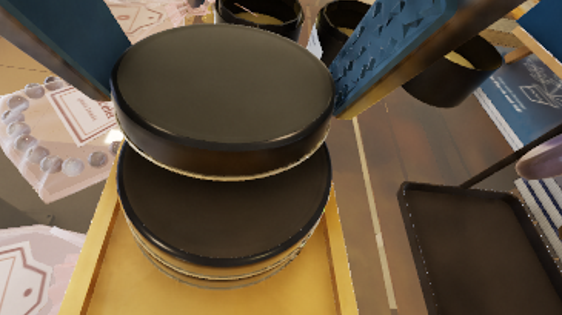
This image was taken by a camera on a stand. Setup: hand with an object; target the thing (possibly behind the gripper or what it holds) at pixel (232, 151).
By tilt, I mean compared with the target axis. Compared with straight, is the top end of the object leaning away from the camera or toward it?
Away
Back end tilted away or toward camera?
away
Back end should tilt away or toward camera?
toward
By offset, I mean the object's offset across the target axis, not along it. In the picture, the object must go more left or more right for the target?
More right
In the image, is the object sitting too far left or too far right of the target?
Left
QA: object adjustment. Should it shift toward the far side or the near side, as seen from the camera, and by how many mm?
Near side, 17 mm
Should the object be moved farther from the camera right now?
No
